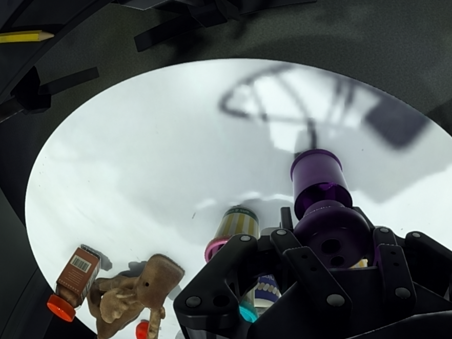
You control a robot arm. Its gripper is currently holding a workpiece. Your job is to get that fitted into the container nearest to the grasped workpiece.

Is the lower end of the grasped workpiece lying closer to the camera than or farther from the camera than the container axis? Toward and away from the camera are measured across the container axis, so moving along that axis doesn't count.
closer

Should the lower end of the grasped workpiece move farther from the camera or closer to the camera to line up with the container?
farther

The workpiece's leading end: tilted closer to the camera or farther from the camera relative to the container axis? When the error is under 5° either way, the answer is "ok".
ok
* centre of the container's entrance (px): (323, 207)
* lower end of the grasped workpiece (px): (325, 218)
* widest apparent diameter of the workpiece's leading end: 45 px
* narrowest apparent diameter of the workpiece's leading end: 35 px
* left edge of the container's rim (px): (296, 213)
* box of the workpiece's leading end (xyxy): [303, 199, 347, 235]
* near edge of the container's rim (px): (319, 184)
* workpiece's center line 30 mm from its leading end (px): (333, 253)
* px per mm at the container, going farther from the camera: 1.1
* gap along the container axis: 20.3 mm
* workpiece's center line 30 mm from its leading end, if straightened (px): (332, 253)
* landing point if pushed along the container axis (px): (322, 200)
